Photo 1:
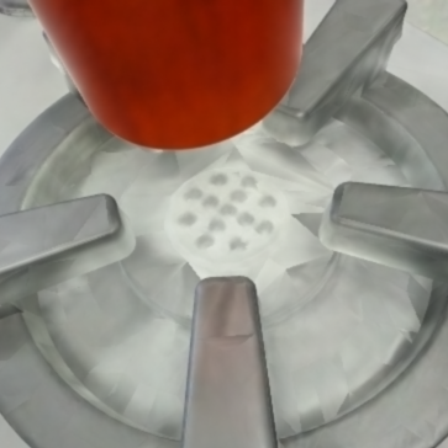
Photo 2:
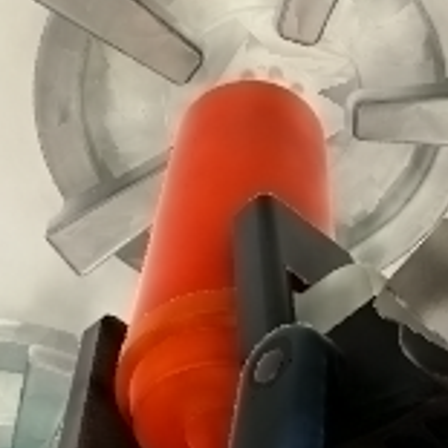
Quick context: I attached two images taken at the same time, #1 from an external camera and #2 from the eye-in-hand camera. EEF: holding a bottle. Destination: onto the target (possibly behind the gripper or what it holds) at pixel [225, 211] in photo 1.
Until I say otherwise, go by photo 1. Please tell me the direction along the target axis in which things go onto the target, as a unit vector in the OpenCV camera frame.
[0.07, 0.41, 0.91]

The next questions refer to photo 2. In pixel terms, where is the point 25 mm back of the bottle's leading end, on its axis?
(248, 199)

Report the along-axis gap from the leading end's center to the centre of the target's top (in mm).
36

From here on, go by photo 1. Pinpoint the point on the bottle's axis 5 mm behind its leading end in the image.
(183, 34)

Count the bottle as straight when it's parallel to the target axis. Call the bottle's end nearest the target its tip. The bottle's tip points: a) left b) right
b

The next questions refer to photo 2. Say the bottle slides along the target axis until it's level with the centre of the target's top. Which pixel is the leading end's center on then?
(247, 100)

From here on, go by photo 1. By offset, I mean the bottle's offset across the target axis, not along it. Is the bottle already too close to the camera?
No

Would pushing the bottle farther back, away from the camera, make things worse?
Yes

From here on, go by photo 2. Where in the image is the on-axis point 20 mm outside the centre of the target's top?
(267, 133)

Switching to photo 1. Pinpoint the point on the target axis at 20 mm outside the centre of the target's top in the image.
(220, 150)

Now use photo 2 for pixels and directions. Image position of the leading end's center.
(250, 146)

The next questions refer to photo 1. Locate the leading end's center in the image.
(189, 63)

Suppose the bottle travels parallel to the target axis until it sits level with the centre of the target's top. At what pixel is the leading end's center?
(209, 199)

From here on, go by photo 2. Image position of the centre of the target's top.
(264, 109)

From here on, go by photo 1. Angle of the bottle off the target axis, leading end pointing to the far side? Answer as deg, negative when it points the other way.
+4.6

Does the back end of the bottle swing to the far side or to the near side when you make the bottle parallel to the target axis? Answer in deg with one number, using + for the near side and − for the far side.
-4.6

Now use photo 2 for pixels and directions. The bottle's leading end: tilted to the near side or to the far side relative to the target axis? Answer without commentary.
Near side

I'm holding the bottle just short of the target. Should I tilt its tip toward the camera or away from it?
Away from the camera.
